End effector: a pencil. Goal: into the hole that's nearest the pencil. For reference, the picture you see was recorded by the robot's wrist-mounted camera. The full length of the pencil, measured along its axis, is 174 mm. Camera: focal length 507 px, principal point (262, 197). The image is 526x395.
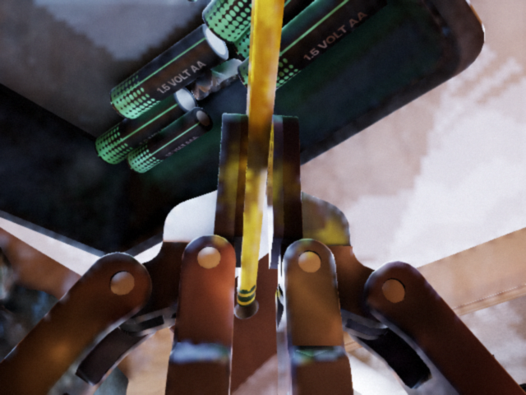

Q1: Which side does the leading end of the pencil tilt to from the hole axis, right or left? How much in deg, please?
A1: 0°

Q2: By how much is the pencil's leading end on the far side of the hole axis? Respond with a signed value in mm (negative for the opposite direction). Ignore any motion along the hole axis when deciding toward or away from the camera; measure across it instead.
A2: -1.9

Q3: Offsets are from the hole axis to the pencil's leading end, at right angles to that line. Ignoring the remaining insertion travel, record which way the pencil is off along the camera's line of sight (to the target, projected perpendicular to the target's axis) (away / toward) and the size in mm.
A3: Toward, 1.9 mm

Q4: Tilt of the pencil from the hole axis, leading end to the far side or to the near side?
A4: Far side

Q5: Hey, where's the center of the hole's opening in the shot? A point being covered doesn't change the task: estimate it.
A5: (246, 308)

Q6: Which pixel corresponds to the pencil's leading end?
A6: (246, 301)

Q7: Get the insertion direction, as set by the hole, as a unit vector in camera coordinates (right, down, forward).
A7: [-0.06, 0.69, 0.72]

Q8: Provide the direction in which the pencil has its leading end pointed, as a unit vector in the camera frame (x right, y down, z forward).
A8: [-0.06, 0.66, 0.75]

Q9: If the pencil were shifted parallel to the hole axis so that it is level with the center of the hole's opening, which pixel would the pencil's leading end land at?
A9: (245, 312)

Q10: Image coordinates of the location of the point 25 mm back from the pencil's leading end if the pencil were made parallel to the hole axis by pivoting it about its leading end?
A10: (248, 265)
